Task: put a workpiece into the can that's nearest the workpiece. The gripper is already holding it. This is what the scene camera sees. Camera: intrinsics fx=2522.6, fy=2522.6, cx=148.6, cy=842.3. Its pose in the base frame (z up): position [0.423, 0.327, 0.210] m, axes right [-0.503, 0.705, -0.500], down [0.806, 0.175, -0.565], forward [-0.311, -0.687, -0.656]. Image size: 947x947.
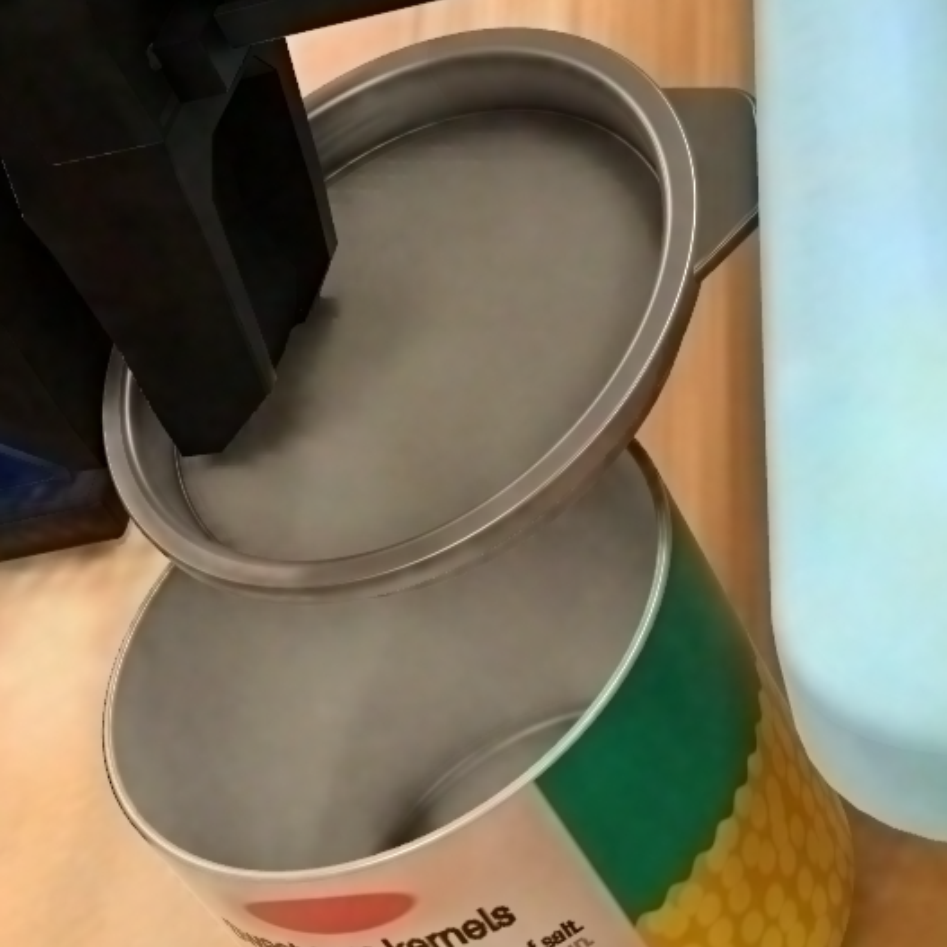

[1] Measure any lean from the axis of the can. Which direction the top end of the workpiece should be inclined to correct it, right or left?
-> It should be inclined to the right.

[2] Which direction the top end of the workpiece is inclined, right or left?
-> It is inclined to the left.

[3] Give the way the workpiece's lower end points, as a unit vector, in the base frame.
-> [-0.16, -0.06, -0.98]

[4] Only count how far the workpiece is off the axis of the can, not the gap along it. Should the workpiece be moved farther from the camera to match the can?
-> No

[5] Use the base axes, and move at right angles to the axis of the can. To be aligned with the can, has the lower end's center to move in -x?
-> No

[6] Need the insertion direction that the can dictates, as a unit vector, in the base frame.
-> [0.00, 0.00, -1.00]

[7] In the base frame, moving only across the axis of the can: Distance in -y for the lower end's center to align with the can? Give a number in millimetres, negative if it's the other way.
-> -1.0

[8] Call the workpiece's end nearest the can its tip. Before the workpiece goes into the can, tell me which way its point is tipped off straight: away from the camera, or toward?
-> Away

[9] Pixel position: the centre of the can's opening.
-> (370, 620)

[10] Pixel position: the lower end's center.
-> (423, 352)

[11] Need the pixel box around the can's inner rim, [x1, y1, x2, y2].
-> [113, 395, 658, 871]

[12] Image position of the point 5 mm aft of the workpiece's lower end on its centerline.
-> (398, 323)

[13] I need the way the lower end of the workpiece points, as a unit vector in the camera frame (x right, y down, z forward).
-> [0.53, 0.41, 0.74]

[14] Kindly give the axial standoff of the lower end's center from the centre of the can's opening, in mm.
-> 11.8

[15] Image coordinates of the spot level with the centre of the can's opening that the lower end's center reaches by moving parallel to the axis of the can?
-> (474, 436)

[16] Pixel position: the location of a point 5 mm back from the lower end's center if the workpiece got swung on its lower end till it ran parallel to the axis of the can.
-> (400, 316)

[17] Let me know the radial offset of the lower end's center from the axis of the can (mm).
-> 23.2
